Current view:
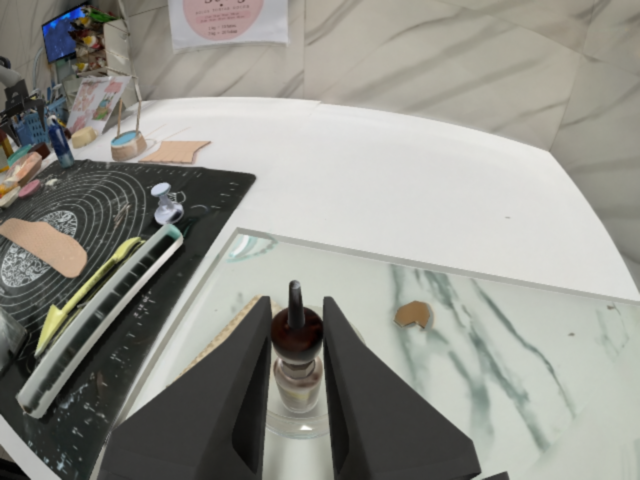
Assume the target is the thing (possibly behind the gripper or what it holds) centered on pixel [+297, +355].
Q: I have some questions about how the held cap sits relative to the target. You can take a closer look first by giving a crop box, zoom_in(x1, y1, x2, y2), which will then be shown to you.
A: zoom_in(220, 250, 370, 400)
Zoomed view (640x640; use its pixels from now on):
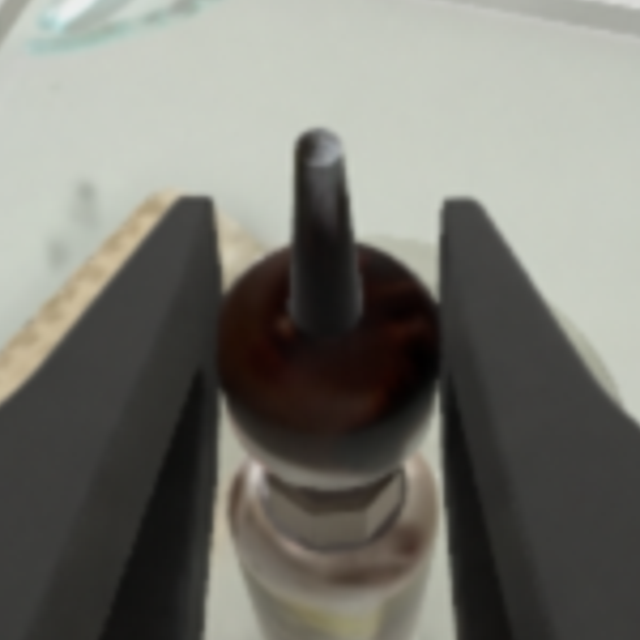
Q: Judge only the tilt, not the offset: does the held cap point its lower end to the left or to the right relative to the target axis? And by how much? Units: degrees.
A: 0°
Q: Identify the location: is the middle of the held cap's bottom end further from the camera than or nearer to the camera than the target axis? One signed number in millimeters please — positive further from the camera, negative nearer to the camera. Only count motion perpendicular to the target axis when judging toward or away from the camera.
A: -1.6
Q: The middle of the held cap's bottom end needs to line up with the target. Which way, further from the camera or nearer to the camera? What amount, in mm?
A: further, 1.6 mm
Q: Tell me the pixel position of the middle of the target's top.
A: [331, 451]
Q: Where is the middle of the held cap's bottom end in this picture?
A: [331, 398]
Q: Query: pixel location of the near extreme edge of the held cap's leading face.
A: [337, 495]
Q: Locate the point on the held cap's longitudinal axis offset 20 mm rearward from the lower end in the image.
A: [325, 300]
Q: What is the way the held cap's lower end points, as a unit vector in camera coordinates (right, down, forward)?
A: [-0.04, 0.70, 0.71]
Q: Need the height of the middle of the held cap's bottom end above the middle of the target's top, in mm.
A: 17.1 mm
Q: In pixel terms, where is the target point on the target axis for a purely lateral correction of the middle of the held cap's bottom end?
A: [326, 384]
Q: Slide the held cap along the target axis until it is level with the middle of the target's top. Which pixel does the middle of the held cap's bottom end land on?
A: [335, 463]
